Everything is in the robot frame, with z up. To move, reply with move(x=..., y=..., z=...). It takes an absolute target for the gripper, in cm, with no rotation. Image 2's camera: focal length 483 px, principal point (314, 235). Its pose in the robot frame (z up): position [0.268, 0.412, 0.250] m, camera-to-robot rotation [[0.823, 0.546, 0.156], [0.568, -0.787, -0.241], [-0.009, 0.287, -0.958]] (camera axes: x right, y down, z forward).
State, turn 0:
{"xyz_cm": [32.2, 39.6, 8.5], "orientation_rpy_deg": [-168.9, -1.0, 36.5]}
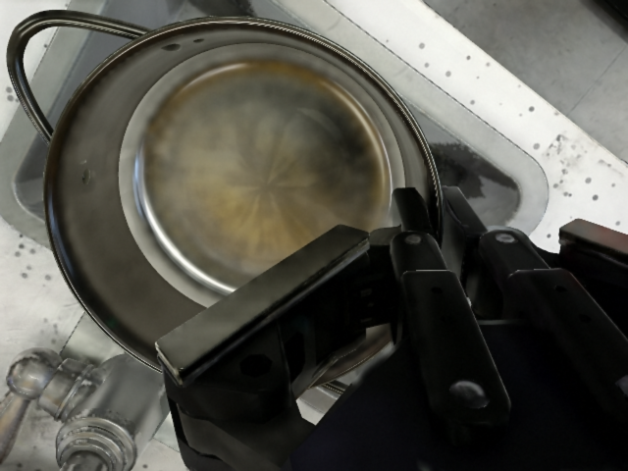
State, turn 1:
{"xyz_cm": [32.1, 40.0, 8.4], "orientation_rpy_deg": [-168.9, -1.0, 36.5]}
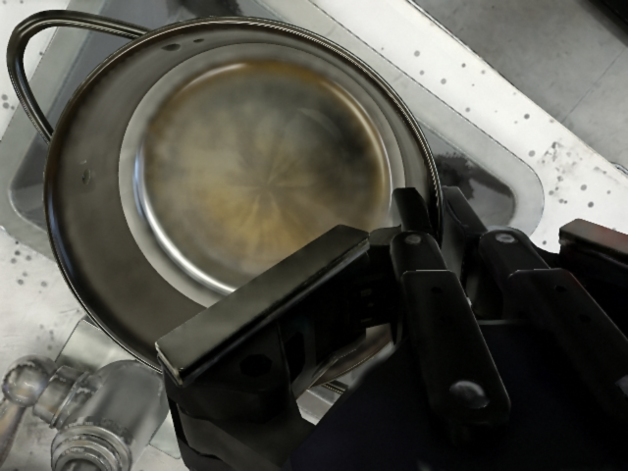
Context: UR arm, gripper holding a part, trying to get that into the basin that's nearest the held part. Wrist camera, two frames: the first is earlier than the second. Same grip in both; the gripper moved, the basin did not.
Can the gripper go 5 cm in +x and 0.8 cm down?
move(x=37.1, y=40.0, z=7.6)
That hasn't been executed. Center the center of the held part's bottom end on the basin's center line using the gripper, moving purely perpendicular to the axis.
move(x=32.5, y=38.4, z=8.4)
